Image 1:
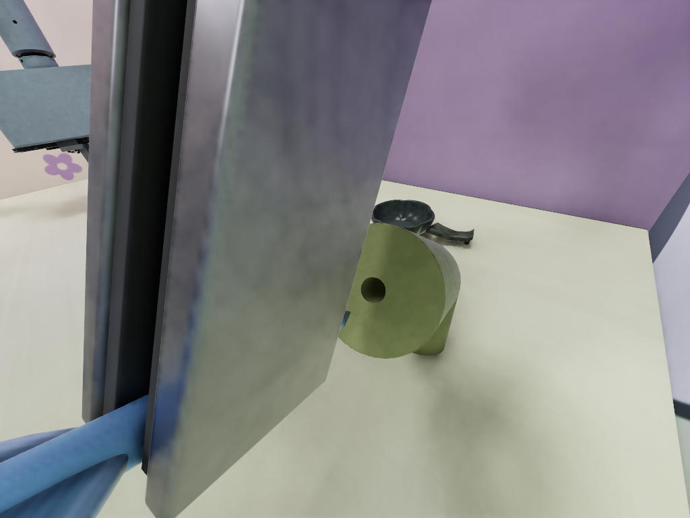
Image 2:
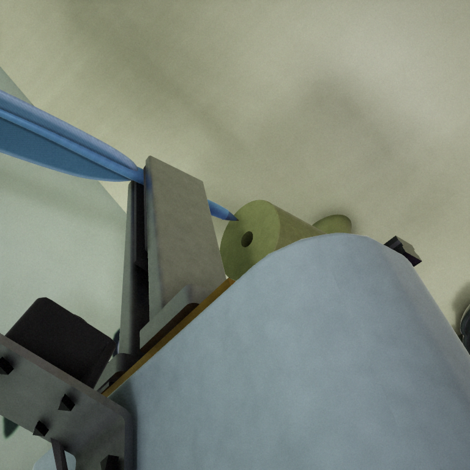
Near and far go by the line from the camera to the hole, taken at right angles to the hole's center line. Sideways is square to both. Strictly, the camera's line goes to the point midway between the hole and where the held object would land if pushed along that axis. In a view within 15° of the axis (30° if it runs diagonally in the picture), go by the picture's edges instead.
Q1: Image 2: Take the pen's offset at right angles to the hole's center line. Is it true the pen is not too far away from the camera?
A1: No

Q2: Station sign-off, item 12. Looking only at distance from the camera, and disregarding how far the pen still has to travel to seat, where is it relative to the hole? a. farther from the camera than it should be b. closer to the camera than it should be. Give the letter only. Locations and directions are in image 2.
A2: a

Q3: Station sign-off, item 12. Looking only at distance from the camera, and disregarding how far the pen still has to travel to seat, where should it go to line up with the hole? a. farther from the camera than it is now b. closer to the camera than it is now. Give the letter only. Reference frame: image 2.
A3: b

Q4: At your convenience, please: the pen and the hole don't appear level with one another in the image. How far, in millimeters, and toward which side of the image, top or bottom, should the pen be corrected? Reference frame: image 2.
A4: Toward the bottom, 7.2 mm

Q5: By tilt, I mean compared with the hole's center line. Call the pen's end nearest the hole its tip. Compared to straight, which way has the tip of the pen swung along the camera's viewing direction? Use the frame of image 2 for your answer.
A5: Toward the camera
